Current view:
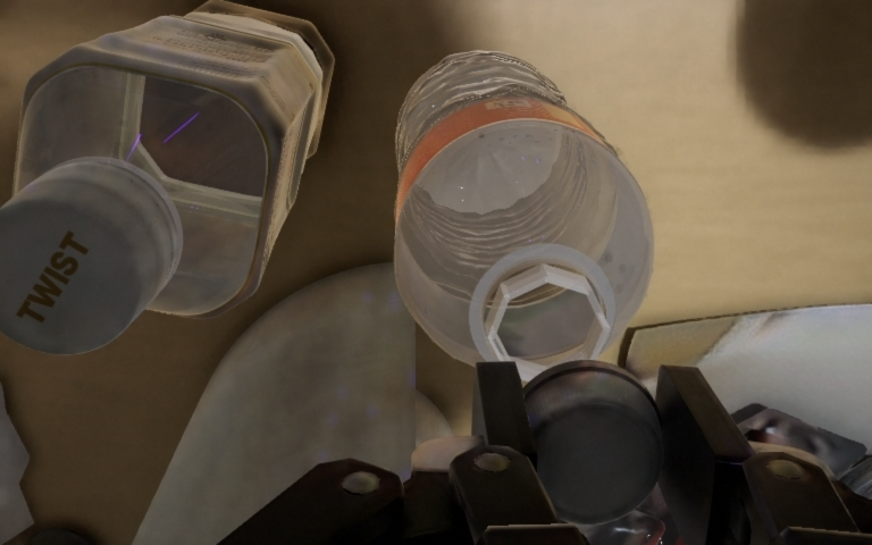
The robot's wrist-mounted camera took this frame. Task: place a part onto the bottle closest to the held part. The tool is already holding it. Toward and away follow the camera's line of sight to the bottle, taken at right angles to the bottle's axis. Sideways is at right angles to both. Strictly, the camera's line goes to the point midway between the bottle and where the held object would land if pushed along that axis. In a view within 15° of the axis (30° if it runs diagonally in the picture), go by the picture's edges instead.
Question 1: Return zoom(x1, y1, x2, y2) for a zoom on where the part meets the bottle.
zoom(370, 205, 710, 545)
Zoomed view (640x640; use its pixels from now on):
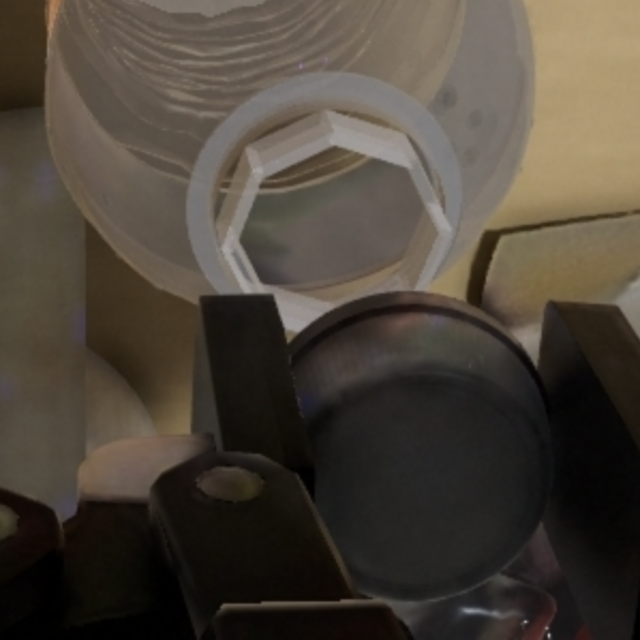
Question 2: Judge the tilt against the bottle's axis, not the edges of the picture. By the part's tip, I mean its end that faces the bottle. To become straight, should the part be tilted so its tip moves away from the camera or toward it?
It should be tilted so its tip moves toward the camera.
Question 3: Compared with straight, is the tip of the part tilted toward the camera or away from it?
The tip is tilted 3° away from the camera.
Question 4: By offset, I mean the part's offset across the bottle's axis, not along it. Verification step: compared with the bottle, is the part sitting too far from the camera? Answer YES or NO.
YES
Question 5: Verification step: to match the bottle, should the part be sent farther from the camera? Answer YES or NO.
NO
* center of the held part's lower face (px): (399, 428)
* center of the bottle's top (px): (336, 240)
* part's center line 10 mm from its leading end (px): (417, 479)
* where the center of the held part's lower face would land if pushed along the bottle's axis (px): (371, 348)
